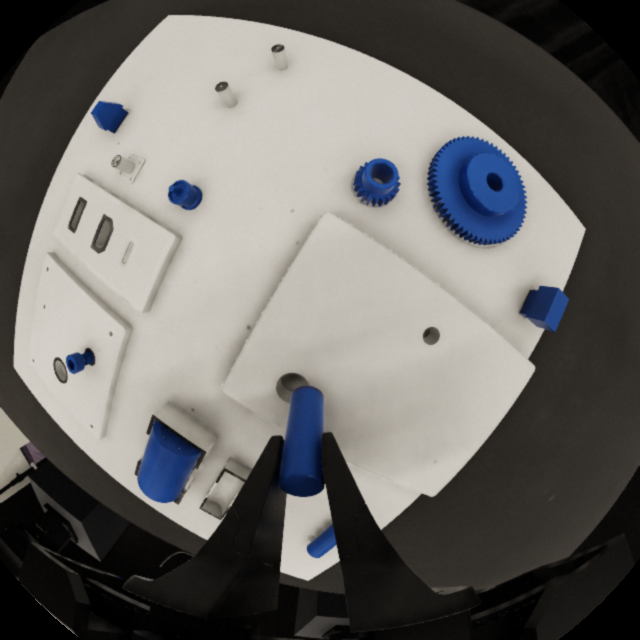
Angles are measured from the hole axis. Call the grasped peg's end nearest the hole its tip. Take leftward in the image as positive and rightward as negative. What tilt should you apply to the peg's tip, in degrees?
-5.1°

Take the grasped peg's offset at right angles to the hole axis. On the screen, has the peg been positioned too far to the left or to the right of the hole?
It has been positioned too far to the right.

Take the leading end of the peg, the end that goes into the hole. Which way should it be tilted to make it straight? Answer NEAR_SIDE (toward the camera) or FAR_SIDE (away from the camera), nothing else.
FAR_SIDE

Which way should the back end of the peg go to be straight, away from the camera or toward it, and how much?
Toward the camera, 14.0 degrees.
